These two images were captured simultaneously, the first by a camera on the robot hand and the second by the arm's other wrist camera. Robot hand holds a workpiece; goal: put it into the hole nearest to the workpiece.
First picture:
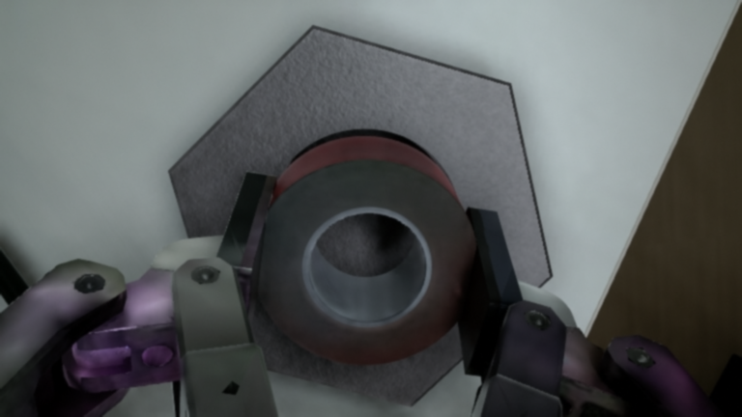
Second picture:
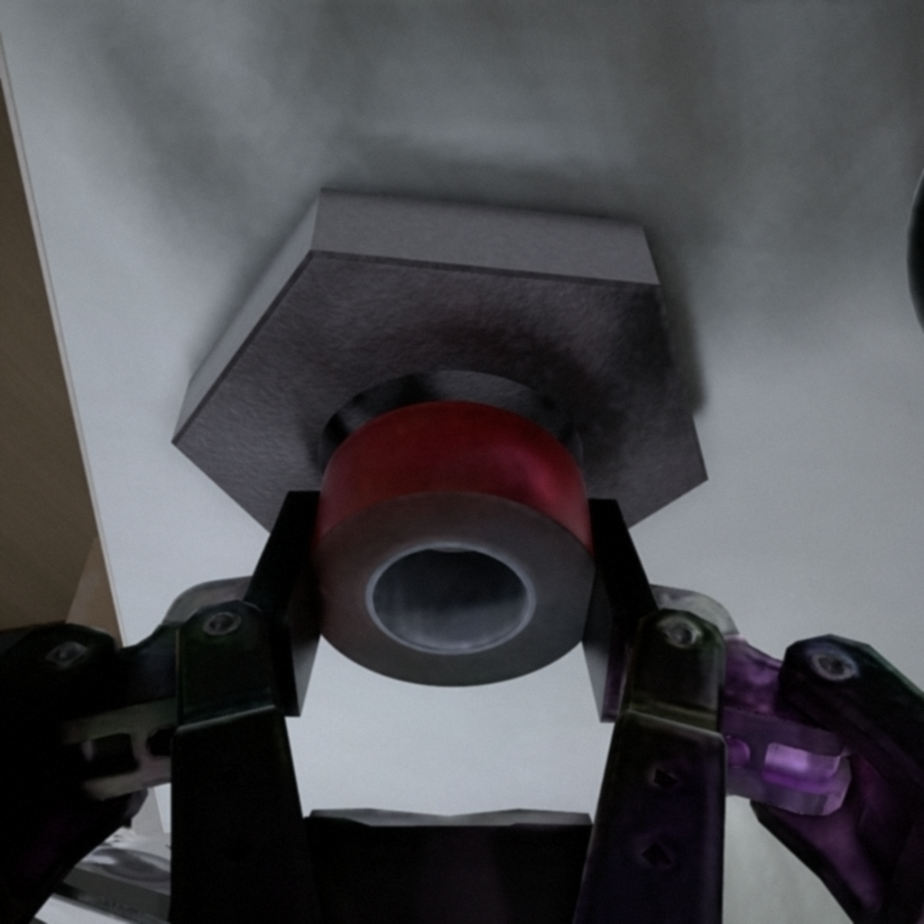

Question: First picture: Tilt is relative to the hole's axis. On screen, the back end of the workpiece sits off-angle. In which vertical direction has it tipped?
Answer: Down
